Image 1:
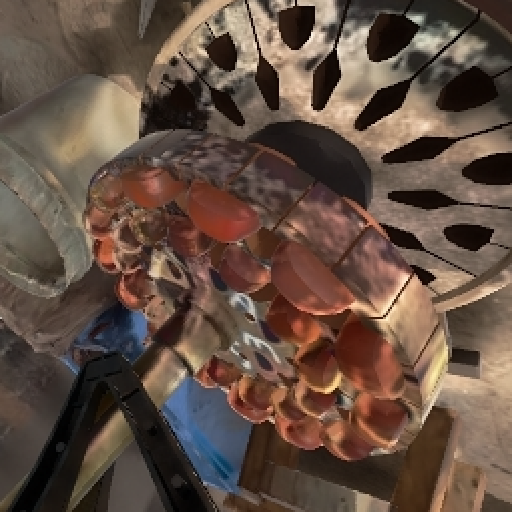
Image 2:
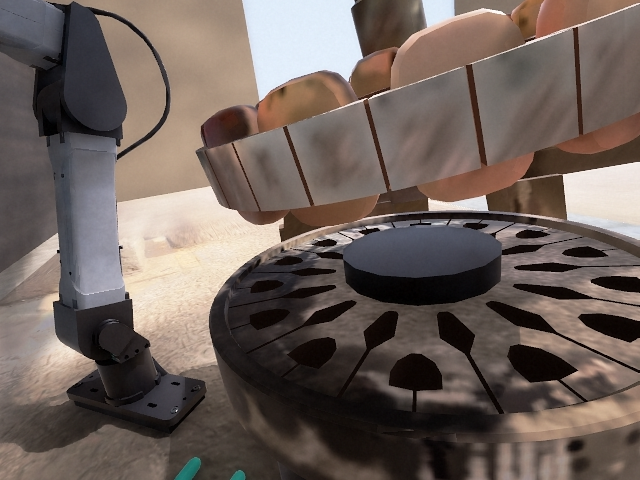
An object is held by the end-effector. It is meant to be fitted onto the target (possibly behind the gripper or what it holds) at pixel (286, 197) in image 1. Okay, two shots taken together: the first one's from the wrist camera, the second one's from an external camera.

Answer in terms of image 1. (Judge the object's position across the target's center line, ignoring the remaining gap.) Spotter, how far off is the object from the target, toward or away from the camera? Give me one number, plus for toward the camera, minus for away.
-10.8 mm
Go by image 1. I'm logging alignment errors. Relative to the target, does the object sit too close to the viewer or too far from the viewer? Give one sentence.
It sits too far from the viewer.
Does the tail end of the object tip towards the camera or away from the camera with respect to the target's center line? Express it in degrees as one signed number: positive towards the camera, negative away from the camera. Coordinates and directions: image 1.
-7.6
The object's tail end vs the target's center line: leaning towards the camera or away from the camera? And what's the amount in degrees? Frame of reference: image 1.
7.6° away
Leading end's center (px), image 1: (244, 275)
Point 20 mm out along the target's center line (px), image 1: (269, 226)
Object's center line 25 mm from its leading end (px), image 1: (205, 319)
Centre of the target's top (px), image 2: (417, 246)
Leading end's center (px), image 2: (416, 145)
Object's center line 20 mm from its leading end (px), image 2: (402, 82)
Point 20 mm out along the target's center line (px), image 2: (414, 196)
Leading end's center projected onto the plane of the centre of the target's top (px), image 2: (422, 255)
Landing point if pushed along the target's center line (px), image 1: (280, 216)
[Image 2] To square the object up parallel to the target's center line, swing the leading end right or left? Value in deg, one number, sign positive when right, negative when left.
-9.2
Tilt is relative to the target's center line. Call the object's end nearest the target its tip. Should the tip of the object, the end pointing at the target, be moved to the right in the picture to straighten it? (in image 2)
No
